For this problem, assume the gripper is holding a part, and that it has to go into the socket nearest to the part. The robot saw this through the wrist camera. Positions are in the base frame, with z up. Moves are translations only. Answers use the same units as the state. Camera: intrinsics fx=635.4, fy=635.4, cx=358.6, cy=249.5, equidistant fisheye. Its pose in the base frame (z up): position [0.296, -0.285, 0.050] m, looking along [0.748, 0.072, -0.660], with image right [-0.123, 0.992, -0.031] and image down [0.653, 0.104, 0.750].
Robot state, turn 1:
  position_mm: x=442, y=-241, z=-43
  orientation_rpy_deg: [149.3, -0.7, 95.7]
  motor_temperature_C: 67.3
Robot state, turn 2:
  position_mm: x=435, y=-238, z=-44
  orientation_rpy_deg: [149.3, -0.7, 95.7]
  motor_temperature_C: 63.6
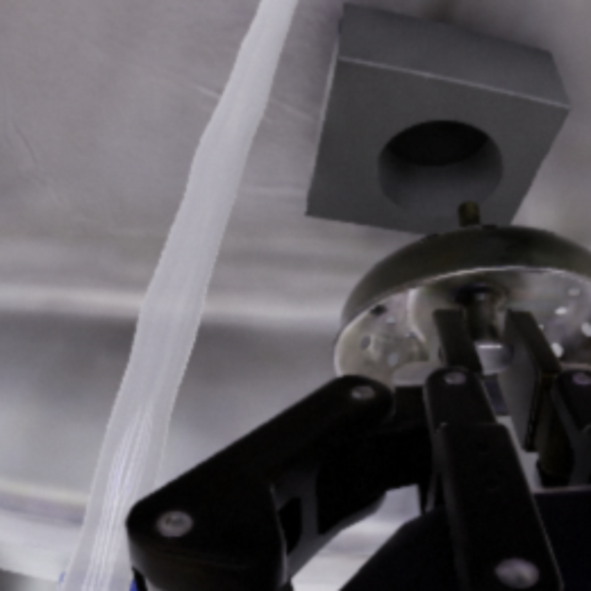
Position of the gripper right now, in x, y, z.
x=435, y=-238, z=-44

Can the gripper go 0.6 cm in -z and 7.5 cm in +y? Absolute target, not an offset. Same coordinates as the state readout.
x=435, y=-163, z=-50

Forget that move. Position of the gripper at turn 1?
x=442, y=-241, z=-43

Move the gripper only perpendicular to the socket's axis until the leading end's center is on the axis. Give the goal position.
x=438, y=-245, z=-44
